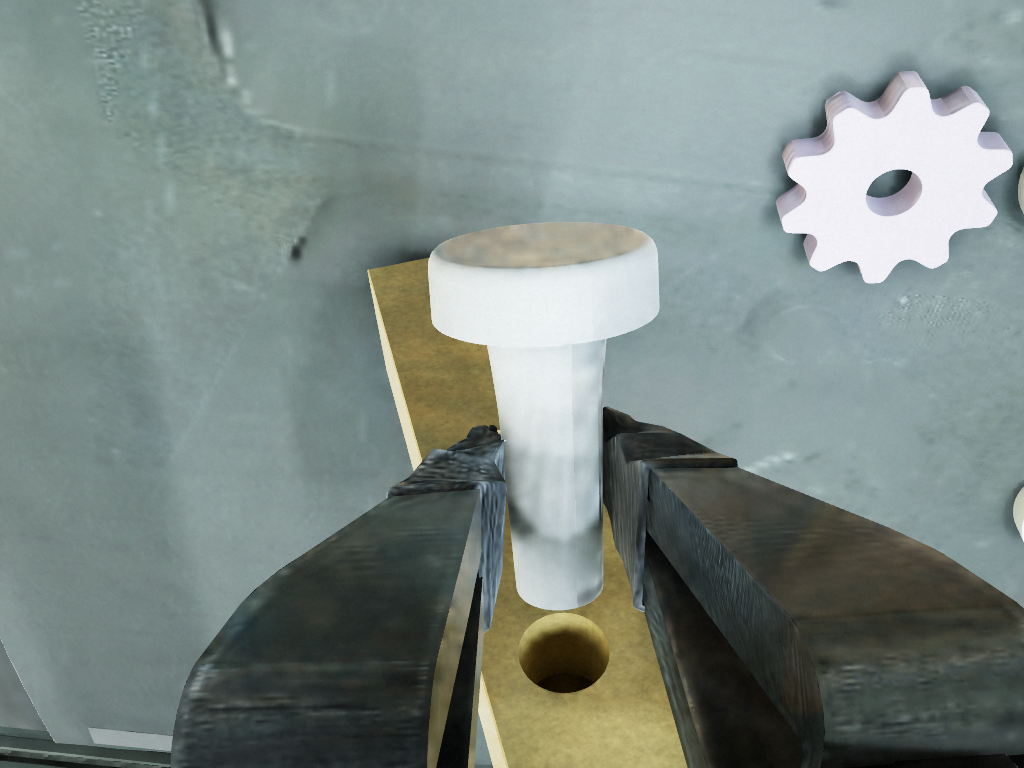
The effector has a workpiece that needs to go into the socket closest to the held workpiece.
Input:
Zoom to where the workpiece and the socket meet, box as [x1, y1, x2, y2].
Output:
[370, 168, 970, 768]
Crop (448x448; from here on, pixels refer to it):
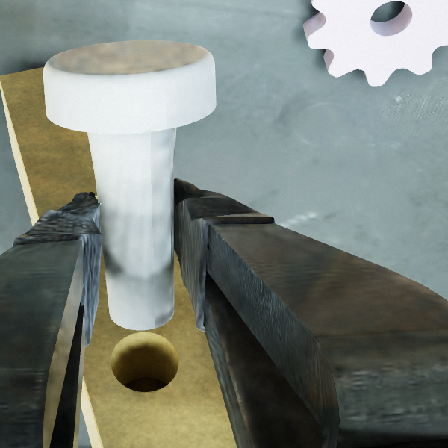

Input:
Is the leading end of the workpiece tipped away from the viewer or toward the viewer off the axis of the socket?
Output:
Toward

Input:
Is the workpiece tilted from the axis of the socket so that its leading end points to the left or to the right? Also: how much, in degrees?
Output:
Right, 1 degree

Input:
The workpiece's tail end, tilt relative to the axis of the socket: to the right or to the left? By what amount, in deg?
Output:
Left, 1 degree

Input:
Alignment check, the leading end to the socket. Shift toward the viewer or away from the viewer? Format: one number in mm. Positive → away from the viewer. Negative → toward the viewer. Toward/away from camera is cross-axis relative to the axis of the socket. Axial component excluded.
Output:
0

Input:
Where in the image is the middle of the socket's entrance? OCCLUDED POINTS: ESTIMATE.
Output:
(144, 361)

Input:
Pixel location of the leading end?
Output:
(141, 312)

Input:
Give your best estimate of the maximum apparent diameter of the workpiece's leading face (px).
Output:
65 px

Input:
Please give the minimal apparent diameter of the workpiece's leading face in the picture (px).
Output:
36 px

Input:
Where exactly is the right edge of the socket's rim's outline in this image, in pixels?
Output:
(178, 360)

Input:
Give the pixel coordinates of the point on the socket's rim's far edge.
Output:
(143, 332)

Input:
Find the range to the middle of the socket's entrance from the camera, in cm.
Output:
16.9 cm

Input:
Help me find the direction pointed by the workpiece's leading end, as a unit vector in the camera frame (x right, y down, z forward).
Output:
[0.06, 0.93, 0.35]

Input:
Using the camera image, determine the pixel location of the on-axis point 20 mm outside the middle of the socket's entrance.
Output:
(142, 308)

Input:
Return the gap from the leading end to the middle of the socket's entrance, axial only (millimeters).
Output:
19 mm

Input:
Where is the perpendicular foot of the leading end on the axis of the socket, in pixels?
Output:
(142, 310)

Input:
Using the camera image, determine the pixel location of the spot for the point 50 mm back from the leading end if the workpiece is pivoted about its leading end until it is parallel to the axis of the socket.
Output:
(134, 131)

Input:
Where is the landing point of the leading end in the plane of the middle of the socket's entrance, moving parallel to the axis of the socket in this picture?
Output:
(143, 362)
